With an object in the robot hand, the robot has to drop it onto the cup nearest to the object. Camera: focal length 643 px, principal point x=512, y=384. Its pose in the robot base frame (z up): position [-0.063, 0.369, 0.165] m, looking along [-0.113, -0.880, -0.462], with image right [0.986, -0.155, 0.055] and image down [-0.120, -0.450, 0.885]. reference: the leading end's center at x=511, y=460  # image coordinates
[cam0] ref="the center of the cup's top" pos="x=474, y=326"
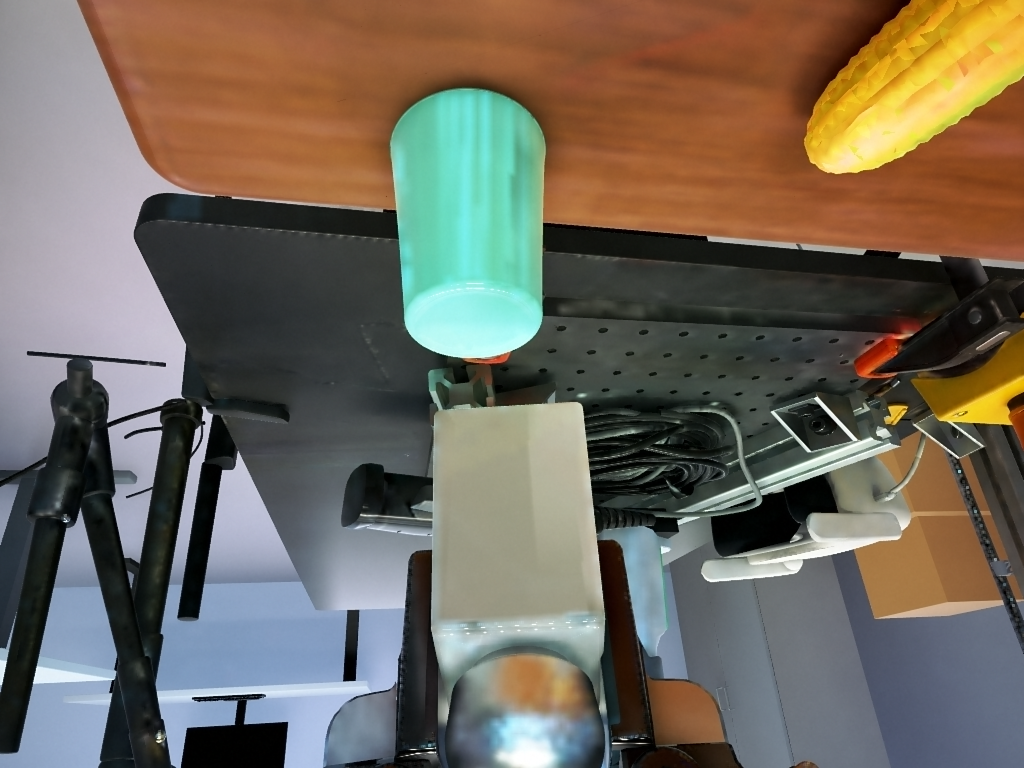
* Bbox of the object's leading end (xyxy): [433, 399, 582, 514]
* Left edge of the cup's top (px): x=405, y=329
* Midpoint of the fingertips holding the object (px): x=517, y=567
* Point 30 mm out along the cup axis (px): x=477, y=425
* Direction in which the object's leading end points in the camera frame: [-0.03, -0.56, 0.83]
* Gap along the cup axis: 40.1 mm
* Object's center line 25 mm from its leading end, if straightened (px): x=517, y=562
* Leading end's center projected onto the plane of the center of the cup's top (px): x=503, y=324

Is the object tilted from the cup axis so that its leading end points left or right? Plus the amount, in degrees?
1.2° right

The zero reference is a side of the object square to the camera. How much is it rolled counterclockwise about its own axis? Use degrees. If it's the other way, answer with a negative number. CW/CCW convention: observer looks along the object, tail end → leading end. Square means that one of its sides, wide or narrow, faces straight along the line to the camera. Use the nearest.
+1.0

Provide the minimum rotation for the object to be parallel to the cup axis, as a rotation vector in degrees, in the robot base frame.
[28, -3, 0]

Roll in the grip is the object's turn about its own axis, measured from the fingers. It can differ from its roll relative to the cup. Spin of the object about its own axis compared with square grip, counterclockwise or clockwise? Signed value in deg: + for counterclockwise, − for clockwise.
-0.5

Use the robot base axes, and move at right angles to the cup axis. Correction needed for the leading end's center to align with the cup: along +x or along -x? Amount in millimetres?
8.2 mm -x

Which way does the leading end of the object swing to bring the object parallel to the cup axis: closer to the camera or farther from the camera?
Closer

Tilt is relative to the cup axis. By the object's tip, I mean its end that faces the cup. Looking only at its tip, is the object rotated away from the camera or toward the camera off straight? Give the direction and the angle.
Away from the camera, 28.5°
